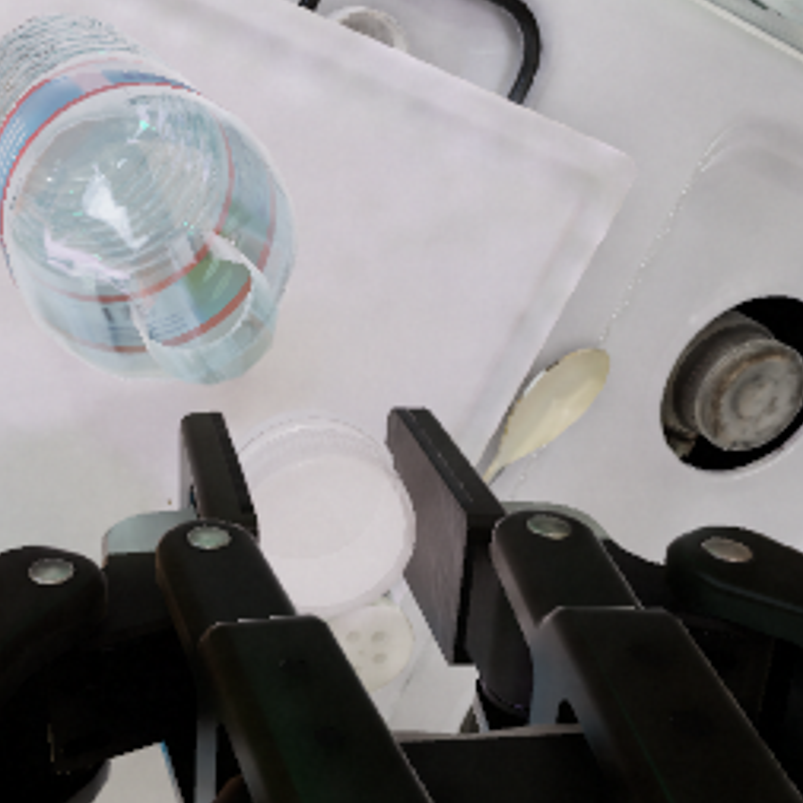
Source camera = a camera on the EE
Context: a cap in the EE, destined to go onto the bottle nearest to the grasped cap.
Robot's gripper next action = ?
Tilt the cap's rear end 10° right and 4° toward the bottom of the picture, pivoting on its leading end. Move the cap 5.2 mm left and 14.1 mm toward the top of the picture. Then guide it straight on.
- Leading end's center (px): (305, 491)
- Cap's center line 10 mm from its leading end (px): (318, 523)
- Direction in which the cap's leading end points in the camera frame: [-0.05, -0.32, 0.95]
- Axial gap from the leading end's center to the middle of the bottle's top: 35.5 mm
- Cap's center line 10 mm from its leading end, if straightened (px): (329, 527)
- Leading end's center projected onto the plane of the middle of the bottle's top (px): (238, 392)
